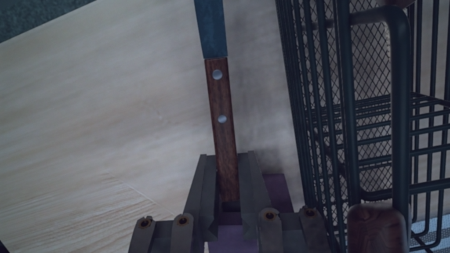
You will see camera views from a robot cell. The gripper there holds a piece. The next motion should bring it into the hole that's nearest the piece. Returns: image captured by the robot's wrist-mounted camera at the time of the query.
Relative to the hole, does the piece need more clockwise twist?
Yes.
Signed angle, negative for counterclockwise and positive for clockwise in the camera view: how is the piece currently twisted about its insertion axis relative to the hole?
-7°
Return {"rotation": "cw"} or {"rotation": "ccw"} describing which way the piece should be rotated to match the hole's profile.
{"rotation": "cw"}
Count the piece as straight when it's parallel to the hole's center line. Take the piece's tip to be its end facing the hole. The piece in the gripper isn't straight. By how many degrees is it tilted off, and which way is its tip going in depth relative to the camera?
2°, tip away from the camera
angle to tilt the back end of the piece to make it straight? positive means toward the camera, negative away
-2°
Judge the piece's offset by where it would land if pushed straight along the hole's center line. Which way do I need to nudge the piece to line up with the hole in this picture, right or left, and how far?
Right, 1.3 mm
